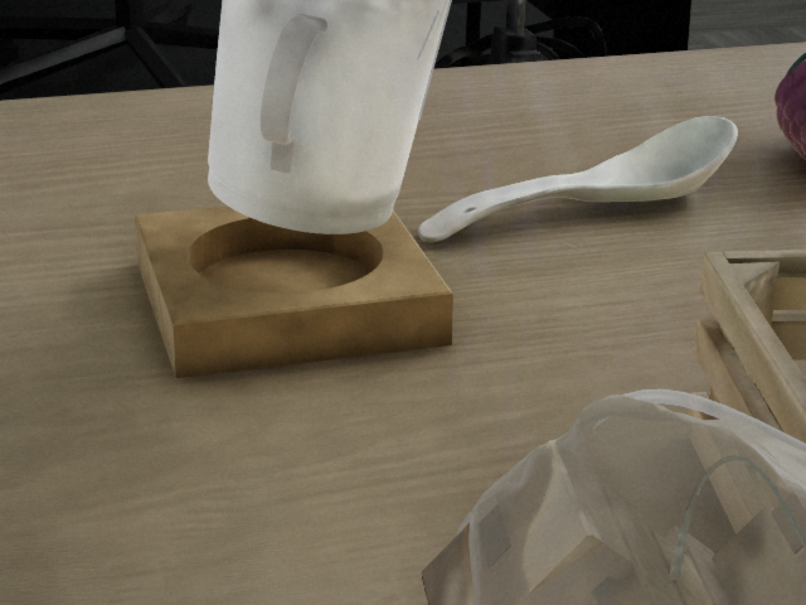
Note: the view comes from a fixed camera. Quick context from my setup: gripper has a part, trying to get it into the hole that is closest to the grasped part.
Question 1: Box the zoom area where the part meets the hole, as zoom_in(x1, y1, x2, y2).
zoom_in(110, 0, 610, 500)
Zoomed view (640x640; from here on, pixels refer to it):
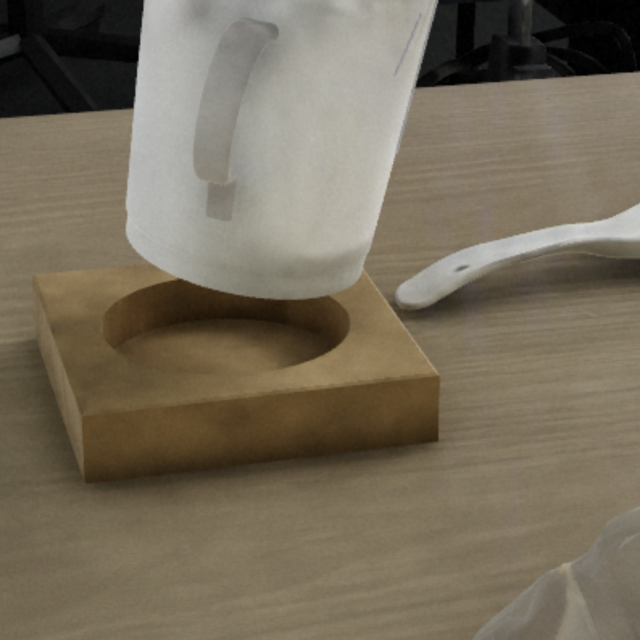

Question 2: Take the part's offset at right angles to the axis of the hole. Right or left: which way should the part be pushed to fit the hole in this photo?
It should be pushed to the left.

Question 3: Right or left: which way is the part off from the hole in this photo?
It's off to the right.

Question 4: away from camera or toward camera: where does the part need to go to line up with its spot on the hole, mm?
toward camera, 5.5 mm

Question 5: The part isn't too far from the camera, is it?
Yes, it is.

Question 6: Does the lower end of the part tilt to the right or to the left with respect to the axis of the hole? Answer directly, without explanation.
Left

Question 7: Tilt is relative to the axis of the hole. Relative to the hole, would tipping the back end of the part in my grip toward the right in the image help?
No
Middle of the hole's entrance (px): (225, 322)
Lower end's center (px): (244, 248)
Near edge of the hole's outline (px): (226, 375)
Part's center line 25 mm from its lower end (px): (259, 162)
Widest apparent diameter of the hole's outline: 250 px
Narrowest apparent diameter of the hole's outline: 99 px
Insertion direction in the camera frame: [-0.01, 0.90, 0.43]
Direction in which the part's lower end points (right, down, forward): [-0.19, 0.88, 0.43]
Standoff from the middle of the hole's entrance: 19.3 mm
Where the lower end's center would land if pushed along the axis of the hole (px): (245, 313)
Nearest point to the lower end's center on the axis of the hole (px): (224, 256)
